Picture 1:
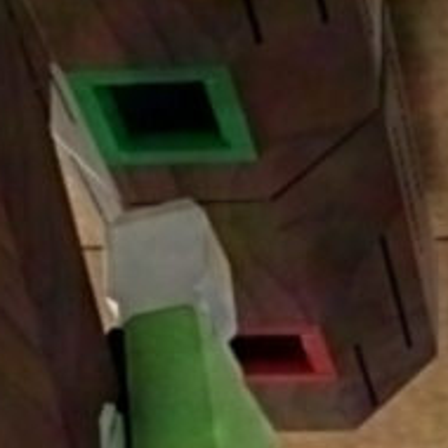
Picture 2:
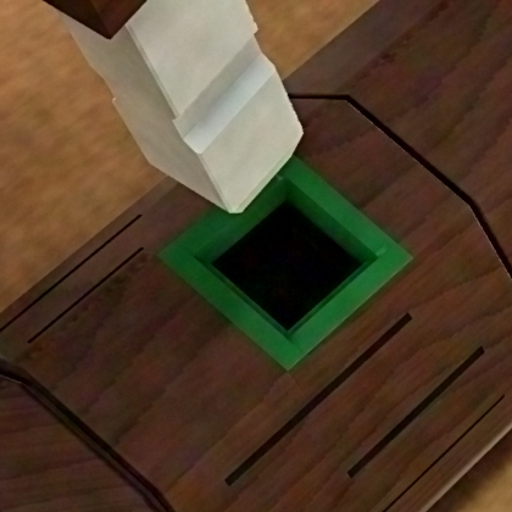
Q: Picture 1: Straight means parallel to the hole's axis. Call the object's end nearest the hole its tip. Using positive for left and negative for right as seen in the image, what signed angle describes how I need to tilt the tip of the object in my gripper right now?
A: -9°
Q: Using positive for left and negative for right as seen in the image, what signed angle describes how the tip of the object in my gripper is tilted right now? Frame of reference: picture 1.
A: 9°
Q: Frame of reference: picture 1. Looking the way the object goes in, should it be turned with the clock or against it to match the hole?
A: With it
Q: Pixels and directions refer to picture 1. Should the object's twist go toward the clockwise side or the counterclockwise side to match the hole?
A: clockwise
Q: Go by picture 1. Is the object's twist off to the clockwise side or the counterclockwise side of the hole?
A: counterclockwise
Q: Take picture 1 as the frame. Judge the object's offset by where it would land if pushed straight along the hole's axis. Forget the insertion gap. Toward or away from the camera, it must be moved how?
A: Away from the camera
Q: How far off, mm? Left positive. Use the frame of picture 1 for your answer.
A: -2.1 mm
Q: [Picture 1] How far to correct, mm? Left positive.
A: 2.1 mm
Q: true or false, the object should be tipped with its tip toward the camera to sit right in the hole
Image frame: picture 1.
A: true
